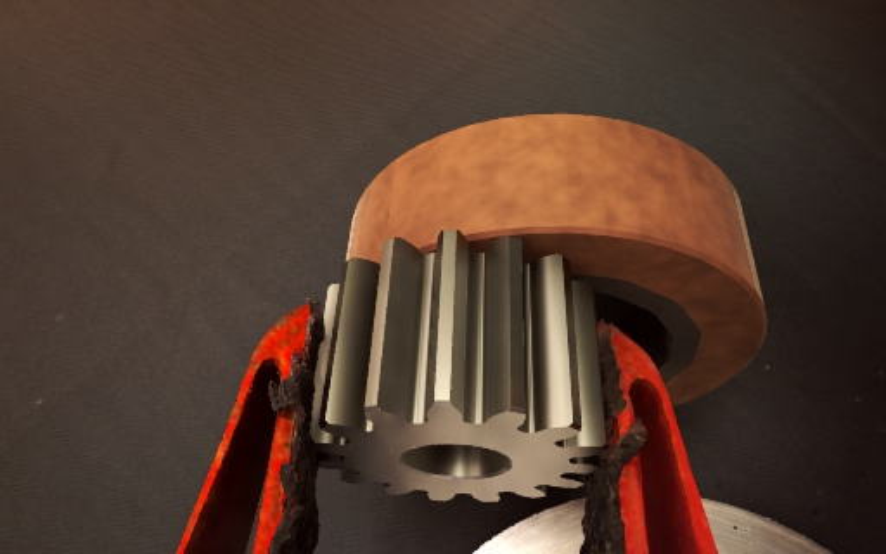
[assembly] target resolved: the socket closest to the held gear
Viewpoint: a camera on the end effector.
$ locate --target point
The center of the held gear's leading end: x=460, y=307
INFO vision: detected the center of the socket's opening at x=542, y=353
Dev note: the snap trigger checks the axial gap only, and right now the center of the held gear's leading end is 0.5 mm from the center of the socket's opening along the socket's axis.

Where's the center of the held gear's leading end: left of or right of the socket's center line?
Left
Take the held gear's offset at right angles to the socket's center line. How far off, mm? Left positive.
14 mm
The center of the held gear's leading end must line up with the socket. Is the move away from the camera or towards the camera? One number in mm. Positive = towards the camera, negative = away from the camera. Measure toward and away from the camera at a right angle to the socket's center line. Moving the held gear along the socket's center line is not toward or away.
-17
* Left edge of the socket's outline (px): x=418, y=351
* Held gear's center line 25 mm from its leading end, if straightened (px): x=453, y=462
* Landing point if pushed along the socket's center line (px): x=461, y=304
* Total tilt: 1°
